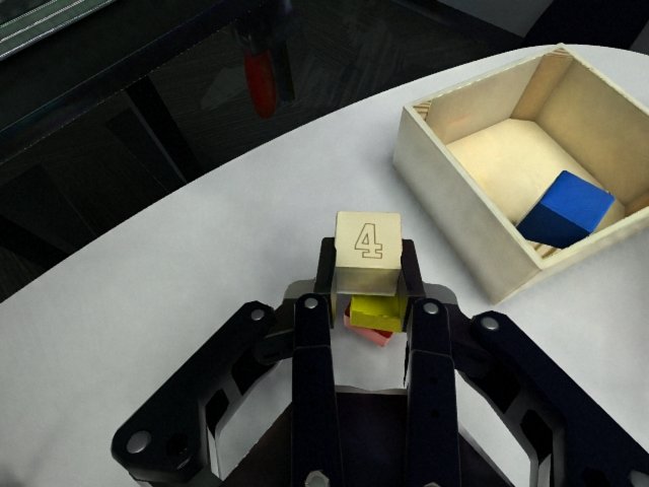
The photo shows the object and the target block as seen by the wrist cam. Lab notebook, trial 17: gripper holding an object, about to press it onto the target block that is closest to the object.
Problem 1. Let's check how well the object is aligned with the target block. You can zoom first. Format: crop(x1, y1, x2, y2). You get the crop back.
crop(270, 190, 440, 360)
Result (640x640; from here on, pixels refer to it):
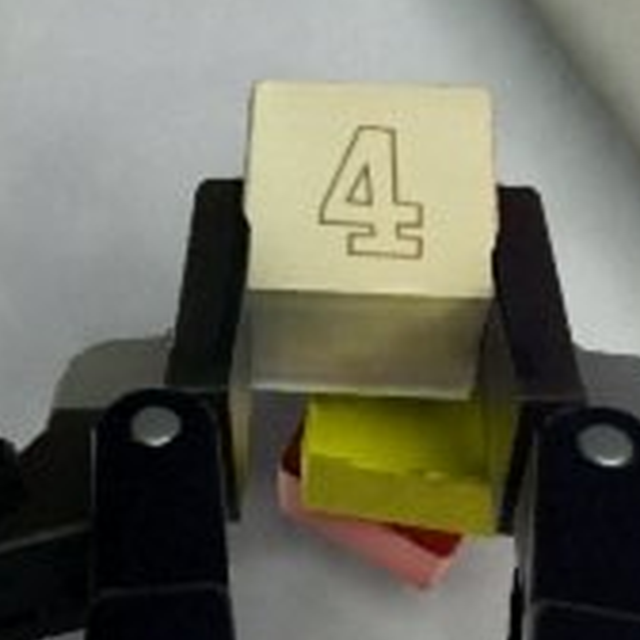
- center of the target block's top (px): [427, 365]
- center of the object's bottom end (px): [360, 296]
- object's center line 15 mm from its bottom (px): [364, 239]
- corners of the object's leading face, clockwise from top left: [257, 201], [466, 206], [474, 402], [245, 392]
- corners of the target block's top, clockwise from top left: [331, 248], [548, 278], [533, 495], [299, 457]
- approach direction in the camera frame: [0.06, 0.45, 0.89]
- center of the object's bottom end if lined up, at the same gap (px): [430, 356]
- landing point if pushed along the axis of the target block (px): [358, 306]
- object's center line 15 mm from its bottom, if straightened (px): [366, 249]
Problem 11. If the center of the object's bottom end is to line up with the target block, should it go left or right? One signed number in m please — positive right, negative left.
0.0106
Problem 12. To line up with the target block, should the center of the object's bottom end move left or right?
right
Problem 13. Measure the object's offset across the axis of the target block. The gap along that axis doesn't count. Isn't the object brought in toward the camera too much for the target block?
No
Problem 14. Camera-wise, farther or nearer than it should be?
Farther
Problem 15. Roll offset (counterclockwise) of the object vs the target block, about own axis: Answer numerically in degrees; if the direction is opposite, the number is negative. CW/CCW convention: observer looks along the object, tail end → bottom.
6.4
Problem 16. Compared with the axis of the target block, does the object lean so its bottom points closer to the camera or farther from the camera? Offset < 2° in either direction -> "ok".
closer
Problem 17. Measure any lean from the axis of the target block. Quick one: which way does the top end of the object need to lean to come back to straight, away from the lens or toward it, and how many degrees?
Toward the lens, 5.4°
